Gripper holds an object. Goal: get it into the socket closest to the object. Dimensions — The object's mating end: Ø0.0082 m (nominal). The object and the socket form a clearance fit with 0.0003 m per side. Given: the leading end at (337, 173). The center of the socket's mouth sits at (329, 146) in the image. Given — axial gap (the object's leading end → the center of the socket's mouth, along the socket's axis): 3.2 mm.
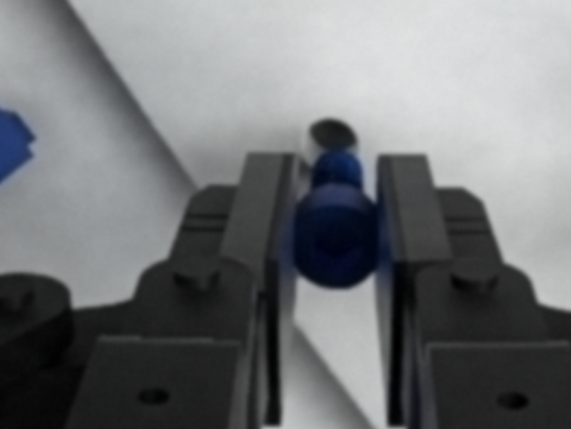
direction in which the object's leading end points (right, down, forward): [-0.01, -0.22, 0.98]
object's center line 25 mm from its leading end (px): (336, 238)
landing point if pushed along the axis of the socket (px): (338, 168)
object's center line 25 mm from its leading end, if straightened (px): (325, 224)
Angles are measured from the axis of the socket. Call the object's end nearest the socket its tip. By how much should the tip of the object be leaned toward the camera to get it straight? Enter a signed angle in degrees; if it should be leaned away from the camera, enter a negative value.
-3.8°
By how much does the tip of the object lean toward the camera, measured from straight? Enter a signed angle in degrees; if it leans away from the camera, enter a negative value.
3.8°
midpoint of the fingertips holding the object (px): (336, 237)
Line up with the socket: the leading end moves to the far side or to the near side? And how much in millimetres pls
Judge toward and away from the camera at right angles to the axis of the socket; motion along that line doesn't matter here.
near side, 3.1 mm
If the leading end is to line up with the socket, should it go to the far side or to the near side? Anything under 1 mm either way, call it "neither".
near side
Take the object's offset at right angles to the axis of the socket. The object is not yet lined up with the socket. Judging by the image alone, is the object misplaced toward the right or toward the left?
Toward the right
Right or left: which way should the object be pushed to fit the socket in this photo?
It should be pushed to the left.
